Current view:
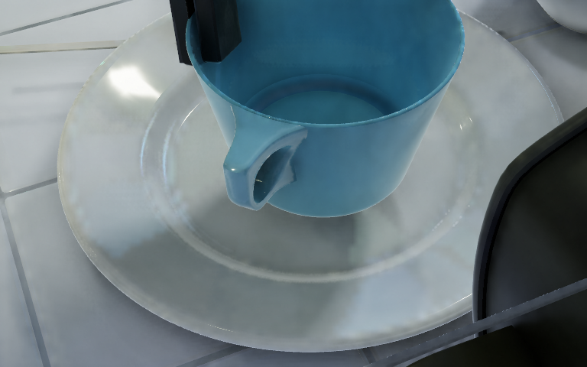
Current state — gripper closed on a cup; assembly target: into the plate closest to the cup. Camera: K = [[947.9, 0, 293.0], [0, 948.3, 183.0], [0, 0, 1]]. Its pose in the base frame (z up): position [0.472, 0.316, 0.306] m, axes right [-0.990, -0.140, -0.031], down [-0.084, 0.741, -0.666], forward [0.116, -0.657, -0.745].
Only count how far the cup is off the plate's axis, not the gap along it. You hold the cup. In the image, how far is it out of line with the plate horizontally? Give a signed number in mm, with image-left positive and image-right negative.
-4.1 mm
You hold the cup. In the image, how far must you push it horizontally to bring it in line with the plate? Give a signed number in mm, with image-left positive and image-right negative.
+4.1 mm
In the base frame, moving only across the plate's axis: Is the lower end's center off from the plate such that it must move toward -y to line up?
Yes
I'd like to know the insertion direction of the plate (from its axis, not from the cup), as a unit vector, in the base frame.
[0.00, 0.00, -1.00]
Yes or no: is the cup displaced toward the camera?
Yes
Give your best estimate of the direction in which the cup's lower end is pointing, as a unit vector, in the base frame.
[0.03, -0.01, -1.00]
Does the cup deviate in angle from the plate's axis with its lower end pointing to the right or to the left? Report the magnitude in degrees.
Left, 1°
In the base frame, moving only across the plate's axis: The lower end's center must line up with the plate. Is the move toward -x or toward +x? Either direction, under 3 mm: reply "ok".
+x
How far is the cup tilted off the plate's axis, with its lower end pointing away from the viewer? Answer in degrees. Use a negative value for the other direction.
+1
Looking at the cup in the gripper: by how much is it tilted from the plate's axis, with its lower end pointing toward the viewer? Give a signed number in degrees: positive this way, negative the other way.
-1
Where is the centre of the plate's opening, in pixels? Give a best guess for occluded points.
(311, 129)
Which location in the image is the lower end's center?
(321, 152)
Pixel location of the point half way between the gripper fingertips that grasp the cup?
(211, 55)
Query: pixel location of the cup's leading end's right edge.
(408, 152)
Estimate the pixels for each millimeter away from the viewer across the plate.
1.7
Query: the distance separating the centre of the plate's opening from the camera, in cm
39.7 cm
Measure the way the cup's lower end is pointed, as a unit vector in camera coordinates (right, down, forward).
[0.01, 0.66, 0.75]
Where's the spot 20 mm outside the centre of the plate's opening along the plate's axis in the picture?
(310, 93)
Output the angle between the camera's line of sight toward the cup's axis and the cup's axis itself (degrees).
43°
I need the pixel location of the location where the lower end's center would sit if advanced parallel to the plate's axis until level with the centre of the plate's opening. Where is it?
(321, 160)
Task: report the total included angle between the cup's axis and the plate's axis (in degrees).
2°
